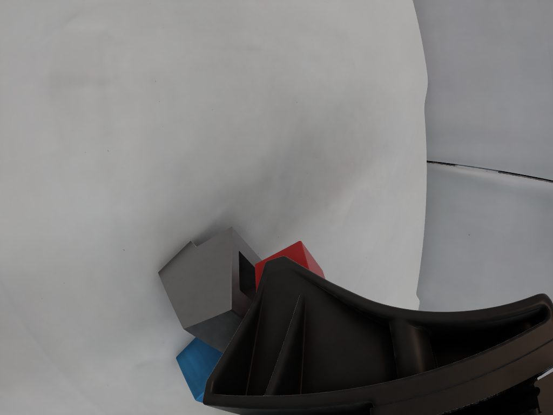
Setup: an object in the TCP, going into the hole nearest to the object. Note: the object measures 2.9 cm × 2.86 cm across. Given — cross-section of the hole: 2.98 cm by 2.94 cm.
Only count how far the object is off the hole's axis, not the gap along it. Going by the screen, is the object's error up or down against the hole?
The error is down on the screen.
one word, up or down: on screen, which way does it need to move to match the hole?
up
